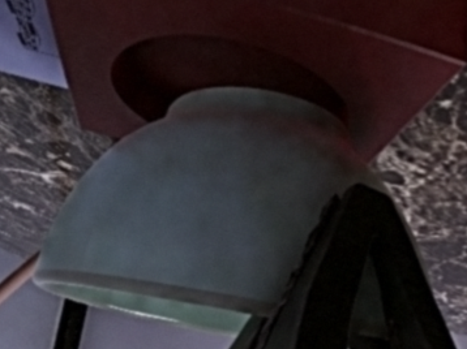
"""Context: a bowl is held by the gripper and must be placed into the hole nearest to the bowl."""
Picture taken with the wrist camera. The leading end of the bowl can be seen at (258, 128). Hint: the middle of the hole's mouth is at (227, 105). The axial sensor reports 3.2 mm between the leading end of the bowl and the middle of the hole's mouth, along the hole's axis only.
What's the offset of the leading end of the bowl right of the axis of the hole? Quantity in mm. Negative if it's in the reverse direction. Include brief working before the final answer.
Leading end at (258, 128), hole at (227, 105)
Gap along the axis ≈ 3.2 mm
Pushed straight in, it lands at (260, 119)
Its miss has a component of 35.2 px right
Scale that way ≈ 3.18 px/mm
Offset = 35.2 / 3.18 = 11.1 mm
Answer: 11.1

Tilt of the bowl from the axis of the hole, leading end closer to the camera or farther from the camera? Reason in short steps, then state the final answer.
Leading end at (258, 128)
50 mm back along its center line: (233, 285)
If it were straight, that would be at (225, 282)
The difference has a component of 1.3 px farther from the camera
At about 0.6 px/mm, that's 1.3 / 0.6 = 2.2 mm
Its tail end leans asin(2.2 / 50) = 3° that way, so its leading end points closer to the camera
Answer: closer

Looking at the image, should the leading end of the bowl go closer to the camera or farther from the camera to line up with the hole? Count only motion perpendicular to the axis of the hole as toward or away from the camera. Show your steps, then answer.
Leading end at (258, 128), hole at (227, 105)
Gap along the axis ≈ 3.2 mm
Pushed straight in, it lands at (260, 119)
Its miss has a component of 5.6 px farther from the camera
Scale that way ≈ 1.43 px/mm
Offset = 5.6 / 1.43 = 3.9 mm
Answer: closer

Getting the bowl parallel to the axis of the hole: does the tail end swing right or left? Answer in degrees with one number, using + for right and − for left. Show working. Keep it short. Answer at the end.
Leading end at (258, 128)
50 mm back along its center line: (233, 285)
If it were straight, that would be at (225, 282)
The difference has a component of 9.5 px right
At about 3.45 px/mm, that's 9.5 / 3.45 = 2.8 mm
Its tail end leans asin(2.8 / 50) = 3° that way, so its leading end points left
Answer: -3
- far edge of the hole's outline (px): (219, 151)
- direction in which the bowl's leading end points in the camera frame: [0.12, -0.95, 0.28]
